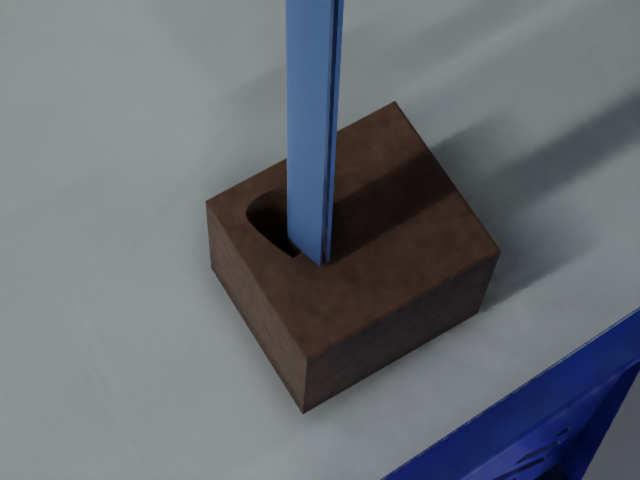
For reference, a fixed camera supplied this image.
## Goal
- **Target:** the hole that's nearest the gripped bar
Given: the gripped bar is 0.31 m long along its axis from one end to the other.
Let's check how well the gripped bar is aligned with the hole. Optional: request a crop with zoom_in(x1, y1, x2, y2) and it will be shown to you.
zoom_in(180, 140, 430, 390)
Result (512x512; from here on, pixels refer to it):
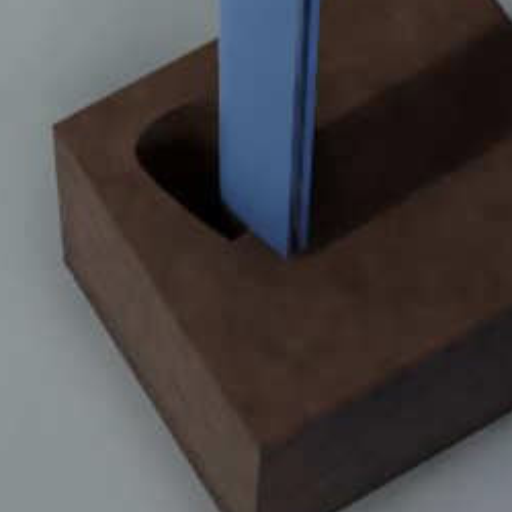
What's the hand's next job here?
Move the gripped bar 7.1 mm left and 5.5 mm away from the camera. Then push it straight in.
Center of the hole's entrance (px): (207, 171)
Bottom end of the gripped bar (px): (267, 209)
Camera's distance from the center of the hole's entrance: 35.3 cm
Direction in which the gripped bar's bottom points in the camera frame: [-0.02, 0.41, 0.91]
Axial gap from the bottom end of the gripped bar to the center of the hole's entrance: 2.6 mm
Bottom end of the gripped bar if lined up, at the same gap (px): (207, 162)
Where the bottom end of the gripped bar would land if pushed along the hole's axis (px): (267, 218)
